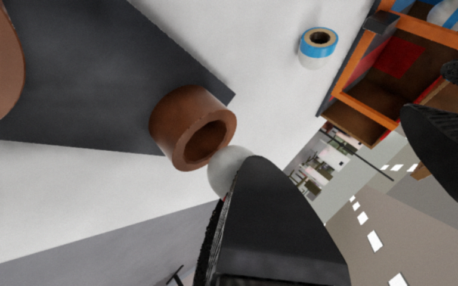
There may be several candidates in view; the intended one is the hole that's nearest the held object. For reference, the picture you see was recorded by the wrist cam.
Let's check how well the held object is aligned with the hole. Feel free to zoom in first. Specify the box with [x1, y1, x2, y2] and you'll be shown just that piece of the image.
[160, 80, 270, 190]
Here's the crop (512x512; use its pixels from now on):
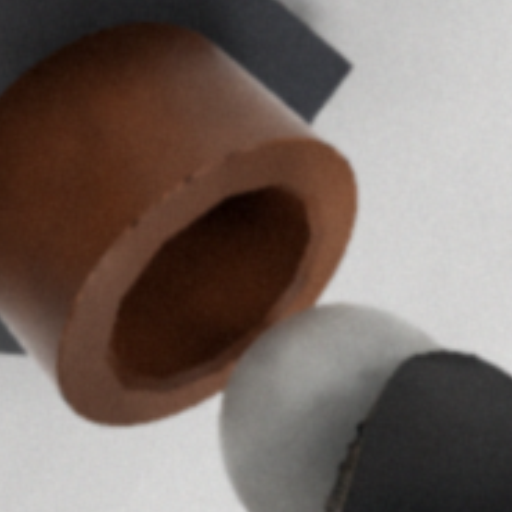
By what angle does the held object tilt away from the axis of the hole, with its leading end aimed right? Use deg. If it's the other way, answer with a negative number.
-1.3
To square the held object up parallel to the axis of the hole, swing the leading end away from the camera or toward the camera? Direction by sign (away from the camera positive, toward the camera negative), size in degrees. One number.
+9.9
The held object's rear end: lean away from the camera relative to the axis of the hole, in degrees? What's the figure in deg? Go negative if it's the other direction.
+9.9
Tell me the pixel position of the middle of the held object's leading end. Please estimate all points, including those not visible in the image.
(259, 342)
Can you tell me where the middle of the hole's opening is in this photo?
(223, 294)
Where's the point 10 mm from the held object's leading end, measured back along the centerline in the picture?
(321, 405)
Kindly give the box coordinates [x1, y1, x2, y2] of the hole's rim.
[112, 188, 320, 388]
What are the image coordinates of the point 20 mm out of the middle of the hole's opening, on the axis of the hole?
(337, 413)
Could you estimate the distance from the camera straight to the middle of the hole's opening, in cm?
10.3 cm
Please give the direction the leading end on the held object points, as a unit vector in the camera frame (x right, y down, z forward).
[-0.70, -0.67, 0.27]
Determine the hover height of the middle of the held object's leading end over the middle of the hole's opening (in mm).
7.7
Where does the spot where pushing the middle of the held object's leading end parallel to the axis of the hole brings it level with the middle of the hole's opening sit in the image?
(217, 298)
